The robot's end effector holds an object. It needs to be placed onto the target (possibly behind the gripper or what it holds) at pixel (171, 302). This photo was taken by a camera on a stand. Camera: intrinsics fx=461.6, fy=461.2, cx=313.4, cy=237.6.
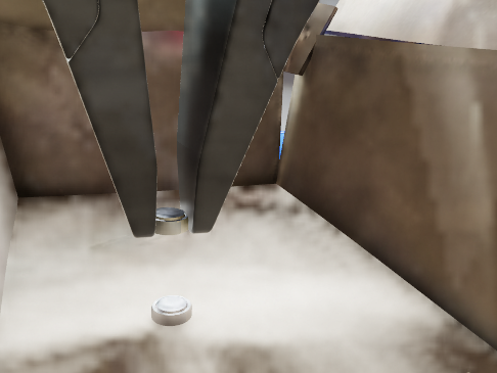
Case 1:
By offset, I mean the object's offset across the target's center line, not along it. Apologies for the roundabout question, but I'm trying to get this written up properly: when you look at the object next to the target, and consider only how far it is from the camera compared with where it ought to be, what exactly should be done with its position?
Move it closer to the camera
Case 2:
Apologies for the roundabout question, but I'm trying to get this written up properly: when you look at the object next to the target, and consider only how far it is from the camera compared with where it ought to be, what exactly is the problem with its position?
It's too far from the camera
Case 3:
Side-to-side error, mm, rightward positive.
-0.7 mm
